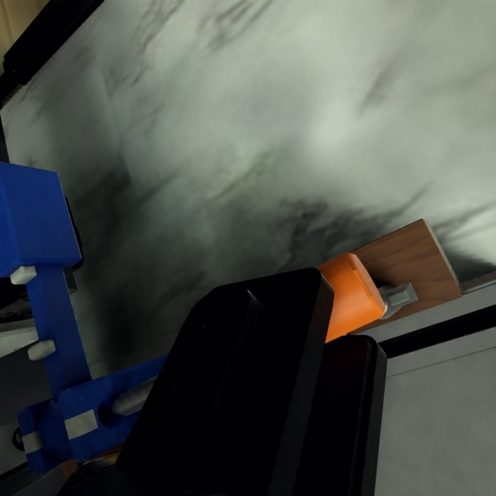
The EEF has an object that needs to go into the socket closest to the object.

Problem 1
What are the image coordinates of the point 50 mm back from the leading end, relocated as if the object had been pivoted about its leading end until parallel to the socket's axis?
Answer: (255, 359)
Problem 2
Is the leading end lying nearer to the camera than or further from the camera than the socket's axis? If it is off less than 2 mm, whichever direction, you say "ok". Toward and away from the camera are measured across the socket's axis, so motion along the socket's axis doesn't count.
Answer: ok
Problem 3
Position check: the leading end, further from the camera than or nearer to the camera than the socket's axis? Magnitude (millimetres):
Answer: further, 0.2 mm
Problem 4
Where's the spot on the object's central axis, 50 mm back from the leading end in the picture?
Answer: (261, 335)
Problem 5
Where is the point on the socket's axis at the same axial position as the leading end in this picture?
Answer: (114, 409)
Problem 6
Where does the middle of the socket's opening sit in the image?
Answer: (110, 411)
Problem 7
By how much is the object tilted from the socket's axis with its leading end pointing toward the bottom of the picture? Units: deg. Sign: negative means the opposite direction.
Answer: 5.3
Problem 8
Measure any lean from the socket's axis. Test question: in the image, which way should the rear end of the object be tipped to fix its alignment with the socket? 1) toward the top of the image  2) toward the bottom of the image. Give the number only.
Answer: 2
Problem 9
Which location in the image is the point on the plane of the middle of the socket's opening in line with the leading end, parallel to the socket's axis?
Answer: (111, 410)
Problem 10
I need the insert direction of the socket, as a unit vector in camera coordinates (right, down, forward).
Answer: [-0.78, 0.42, 0.47]
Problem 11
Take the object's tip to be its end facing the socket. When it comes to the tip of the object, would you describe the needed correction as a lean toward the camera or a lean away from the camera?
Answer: Away
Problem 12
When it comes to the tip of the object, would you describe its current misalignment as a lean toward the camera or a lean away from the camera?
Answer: Toward
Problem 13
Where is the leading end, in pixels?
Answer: (115, 409)
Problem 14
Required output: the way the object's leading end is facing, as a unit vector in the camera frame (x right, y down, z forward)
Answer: [-0.81, 0.49, 0.33]
